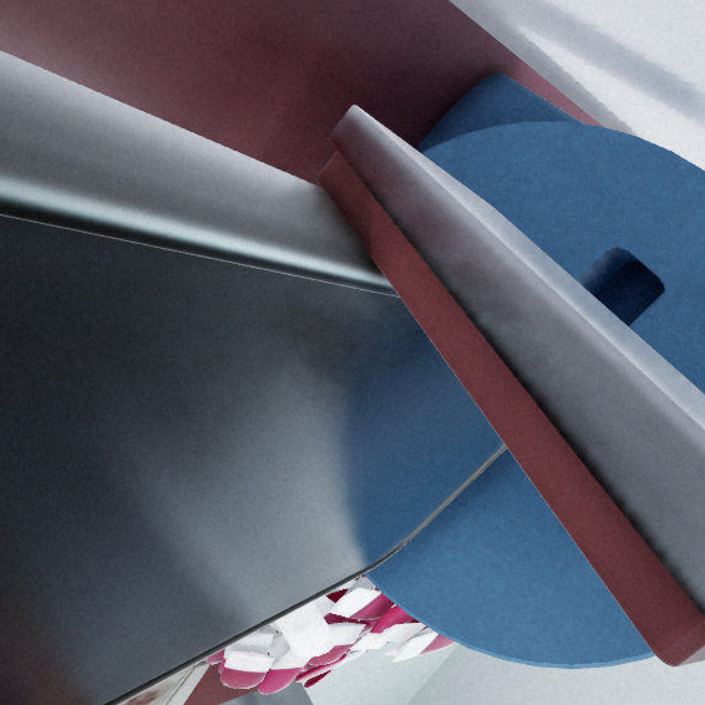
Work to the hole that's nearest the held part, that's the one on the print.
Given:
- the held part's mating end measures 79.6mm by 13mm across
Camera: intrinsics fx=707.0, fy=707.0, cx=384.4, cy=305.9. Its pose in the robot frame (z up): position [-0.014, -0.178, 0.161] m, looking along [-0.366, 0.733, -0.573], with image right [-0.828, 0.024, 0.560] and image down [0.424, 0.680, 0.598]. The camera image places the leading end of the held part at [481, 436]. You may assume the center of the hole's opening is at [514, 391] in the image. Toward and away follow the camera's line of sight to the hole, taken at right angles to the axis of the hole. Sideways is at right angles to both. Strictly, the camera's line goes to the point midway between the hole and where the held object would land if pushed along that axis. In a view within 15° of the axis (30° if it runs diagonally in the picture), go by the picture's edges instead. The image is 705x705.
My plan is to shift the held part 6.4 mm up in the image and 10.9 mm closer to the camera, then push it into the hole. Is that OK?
Not yet. Swing the held part's back end 4° down in the image, pivoting on its leading end. Then make that move, and push it straight in.
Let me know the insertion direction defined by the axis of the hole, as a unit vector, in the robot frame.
[-0.68, 0.68, -0.27]
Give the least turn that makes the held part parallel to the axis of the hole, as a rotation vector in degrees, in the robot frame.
[-3, -2, 2]
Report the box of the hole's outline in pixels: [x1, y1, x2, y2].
[384, 240, 669, 526]
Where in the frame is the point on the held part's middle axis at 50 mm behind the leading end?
[385, 460]
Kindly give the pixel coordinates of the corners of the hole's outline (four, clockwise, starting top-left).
[616, 240], [669, 286], [423, 526], [384, 480]
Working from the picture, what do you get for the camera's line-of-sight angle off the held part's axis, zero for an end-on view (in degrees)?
20°
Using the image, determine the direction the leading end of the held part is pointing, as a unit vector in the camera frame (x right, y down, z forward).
[0.45, 0.08, 0.89]
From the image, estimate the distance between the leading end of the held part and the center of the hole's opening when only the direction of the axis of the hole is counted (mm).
3.0 mm
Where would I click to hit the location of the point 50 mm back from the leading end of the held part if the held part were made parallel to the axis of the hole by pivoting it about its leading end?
[391, 480]
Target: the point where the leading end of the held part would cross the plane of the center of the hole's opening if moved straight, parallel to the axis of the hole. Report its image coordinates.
[485, 434]
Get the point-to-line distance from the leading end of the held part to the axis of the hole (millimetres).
12.7 mm
